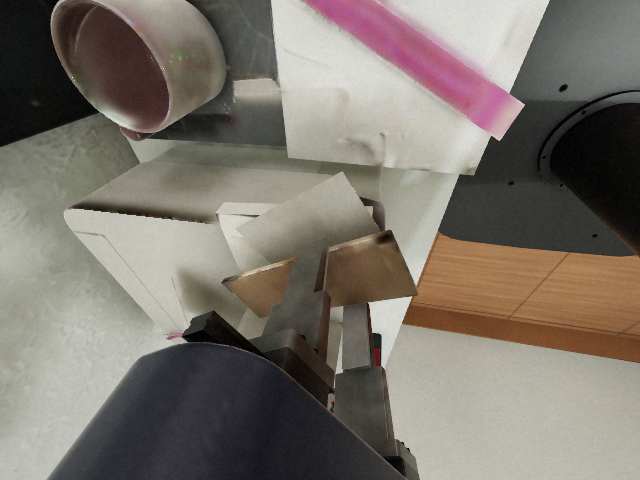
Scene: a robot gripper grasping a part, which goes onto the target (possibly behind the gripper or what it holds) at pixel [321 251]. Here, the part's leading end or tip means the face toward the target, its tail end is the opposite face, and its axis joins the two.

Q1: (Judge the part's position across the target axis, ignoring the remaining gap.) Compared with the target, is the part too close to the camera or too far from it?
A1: Too far
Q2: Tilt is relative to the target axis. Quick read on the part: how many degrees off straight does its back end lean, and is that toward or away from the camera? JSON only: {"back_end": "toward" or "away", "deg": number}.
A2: {"back_end": "toward", "deg": 3}
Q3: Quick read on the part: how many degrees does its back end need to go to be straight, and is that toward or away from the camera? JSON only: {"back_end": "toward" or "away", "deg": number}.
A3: {"back_end": "away", "deg": 3}
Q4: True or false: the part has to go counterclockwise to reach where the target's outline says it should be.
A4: True.
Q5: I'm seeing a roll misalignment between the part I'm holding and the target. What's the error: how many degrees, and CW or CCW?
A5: 5° CW
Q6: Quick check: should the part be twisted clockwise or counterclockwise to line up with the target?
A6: counterclockwise
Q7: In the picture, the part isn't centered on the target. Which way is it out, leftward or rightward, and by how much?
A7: Leftward, 1 mm
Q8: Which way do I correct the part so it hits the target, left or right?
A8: right
